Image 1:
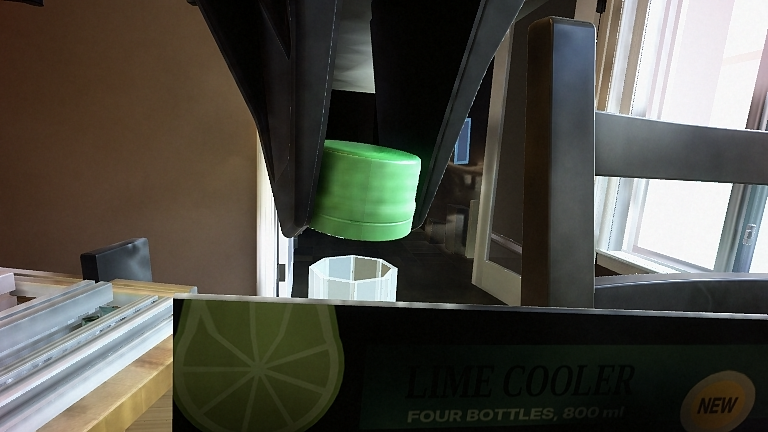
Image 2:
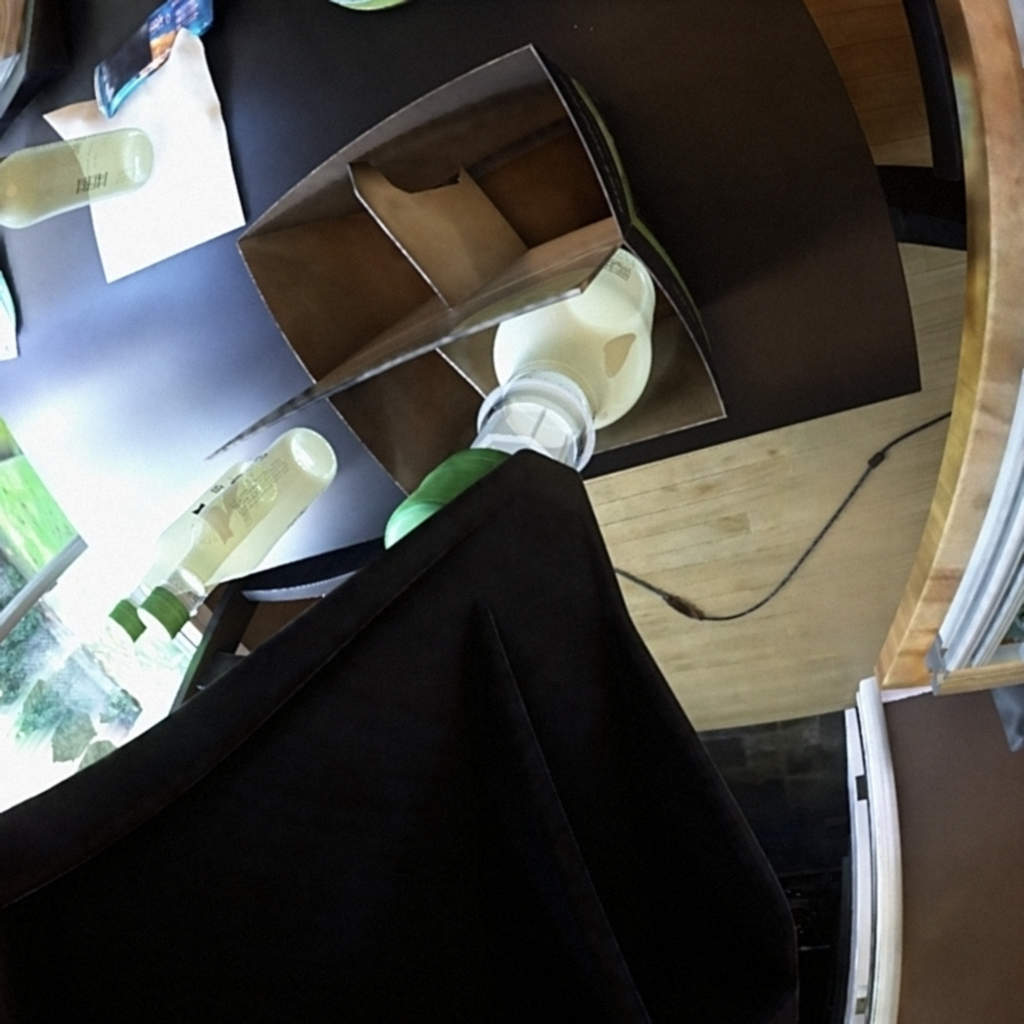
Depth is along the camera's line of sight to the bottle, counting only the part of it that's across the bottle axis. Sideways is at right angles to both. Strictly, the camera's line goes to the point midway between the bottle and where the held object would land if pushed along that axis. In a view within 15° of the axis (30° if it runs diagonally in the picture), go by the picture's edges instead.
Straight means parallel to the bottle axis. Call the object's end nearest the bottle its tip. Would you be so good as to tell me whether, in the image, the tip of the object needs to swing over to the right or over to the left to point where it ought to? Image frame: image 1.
It needs to swing 5° over to the right.

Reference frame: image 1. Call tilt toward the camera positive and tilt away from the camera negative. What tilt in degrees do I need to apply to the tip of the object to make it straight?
+6°

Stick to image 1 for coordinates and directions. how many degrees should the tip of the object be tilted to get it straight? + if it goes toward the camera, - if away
+6°

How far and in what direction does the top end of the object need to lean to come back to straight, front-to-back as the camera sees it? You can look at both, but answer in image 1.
6° away from the camera
